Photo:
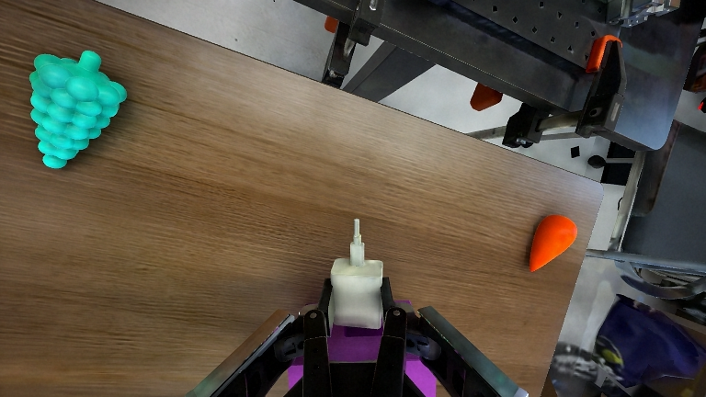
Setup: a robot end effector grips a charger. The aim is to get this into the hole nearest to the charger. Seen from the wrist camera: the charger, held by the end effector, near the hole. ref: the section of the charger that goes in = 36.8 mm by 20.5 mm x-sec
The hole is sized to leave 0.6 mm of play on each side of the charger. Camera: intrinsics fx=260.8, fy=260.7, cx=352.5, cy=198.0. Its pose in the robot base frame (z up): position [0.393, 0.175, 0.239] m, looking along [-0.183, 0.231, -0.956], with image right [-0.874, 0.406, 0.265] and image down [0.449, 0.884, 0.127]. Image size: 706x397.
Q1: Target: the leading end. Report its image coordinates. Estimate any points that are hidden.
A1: (358, 325)
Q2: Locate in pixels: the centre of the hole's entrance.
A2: (366, 327)
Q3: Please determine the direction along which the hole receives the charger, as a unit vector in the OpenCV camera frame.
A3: [0.02, 0.99, 0.14]
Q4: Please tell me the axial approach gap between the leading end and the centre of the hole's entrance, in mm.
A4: 2.7
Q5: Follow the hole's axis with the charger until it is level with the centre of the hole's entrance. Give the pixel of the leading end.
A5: (358, 328)
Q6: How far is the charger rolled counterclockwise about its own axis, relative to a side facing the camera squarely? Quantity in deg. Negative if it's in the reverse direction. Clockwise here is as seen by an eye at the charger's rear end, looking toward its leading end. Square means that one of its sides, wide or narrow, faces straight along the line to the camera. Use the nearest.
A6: -8
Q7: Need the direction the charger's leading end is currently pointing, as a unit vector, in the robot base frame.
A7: [0.33, 0.92, -0.22]
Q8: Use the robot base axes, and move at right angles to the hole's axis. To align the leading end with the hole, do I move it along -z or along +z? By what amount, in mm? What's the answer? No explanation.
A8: 0.4 mm +z
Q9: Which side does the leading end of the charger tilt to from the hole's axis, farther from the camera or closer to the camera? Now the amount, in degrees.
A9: 13 degrees farther
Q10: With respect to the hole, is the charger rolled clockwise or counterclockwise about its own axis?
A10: clockwise
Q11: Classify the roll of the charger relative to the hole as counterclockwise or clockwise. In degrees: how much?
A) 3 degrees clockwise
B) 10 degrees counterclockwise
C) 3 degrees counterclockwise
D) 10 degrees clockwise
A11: D
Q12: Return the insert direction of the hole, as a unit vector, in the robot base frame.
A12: [0.40, 0.92, 0.00]
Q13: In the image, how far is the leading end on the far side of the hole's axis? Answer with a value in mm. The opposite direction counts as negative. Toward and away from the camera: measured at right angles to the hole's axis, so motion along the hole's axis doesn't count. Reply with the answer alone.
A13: -1.7
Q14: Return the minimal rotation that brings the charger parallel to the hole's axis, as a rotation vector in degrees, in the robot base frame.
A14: [12, -5, -4]
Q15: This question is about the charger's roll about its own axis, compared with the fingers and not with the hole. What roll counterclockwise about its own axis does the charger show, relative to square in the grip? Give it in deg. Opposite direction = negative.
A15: -6
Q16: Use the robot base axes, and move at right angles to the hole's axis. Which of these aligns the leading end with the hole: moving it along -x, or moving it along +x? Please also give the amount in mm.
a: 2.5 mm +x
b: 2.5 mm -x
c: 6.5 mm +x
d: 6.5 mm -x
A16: d
